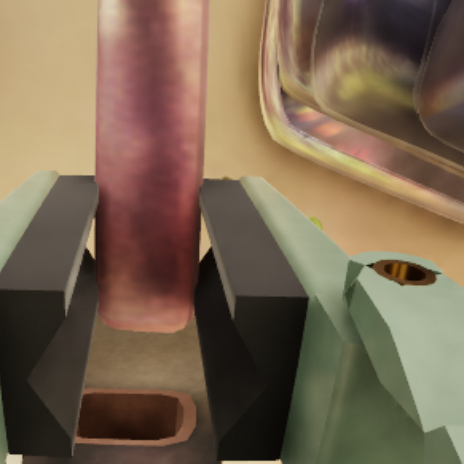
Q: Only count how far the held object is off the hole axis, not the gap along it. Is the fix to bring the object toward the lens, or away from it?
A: Toward the lens, 12.5 mm.
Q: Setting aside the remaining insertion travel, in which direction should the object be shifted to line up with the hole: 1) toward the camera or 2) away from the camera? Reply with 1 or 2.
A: 1
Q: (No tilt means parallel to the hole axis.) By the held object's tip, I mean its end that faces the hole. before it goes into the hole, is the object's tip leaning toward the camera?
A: yes
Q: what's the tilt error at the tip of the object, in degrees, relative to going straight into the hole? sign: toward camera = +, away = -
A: +14°
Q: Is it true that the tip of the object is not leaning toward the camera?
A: No
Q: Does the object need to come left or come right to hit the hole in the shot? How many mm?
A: Left, 4.1 mm
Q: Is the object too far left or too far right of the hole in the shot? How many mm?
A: Right, 4.1 mm
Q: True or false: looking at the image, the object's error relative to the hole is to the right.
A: True
